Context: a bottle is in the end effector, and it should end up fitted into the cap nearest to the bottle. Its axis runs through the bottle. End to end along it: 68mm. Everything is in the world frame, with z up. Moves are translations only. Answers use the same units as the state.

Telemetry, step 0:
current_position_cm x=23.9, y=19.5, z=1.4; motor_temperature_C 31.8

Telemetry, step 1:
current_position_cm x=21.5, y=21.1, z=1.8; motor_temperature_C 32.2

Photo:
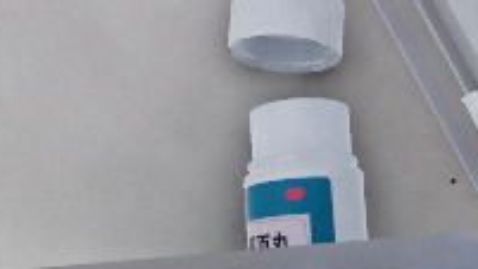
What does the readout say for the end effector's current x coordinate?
21.5
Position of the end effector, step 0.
x=23.9, y=19.5, z=1.4
